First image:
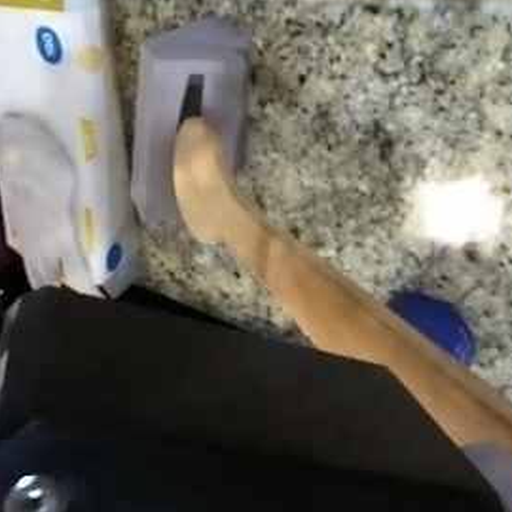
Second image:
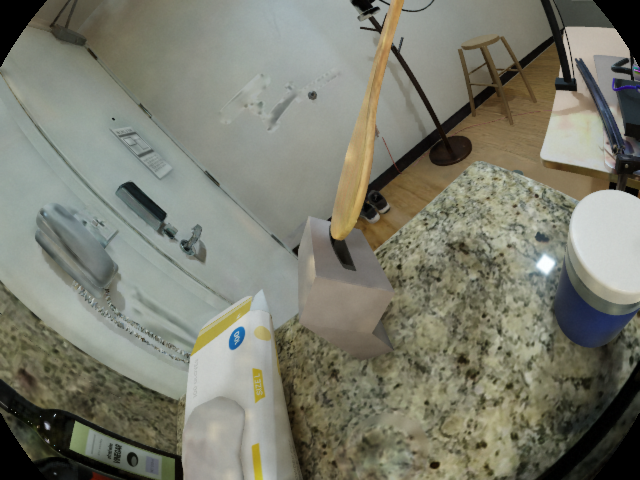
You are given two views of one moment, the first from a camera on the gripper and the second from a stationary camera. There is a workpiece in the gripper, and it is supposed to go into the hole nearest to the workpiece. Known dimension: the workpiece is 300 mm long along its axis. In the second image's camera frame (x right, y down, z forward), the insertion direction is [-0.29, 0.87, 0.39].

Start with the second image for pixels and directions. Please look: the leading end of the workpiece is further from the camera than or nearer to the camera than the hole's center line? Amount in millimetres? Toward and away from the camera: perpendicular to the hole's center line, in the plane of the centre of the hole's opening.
11.9 mm nearer
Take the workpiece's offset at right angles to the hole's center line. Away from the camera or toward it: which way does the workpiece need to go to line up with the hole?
away
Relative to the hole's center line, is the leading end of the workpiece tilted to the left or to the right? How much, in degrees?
4° right
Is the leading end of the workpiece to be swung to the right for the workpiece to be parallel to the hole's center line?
no
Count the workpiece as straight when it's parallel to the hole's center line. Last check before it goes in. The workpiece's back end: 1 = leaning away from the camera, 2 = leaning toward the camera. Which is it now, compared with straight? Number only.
1
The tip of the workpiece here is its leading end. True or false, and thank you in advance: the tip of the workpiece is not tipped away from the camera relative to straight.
True
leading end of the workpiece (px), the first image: (177,159)
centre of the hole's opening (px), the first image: (187,137)
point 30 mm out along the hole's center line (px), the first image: (202,157)
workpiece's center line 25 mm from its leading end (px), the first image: (188,170)
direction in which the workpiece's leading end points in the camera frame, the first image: [-0.33, -0.21, 0.92]
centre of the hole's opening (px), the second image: (338,243)
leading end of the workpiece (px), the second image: (334,237)
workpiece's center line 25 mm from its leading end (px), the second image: (344,205)
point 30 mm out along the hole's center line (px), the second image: (351,208)
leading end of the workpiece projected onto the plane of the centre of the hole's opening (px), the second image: (331,247)
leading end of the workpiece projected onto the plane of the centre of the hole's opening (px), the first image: (173,154)
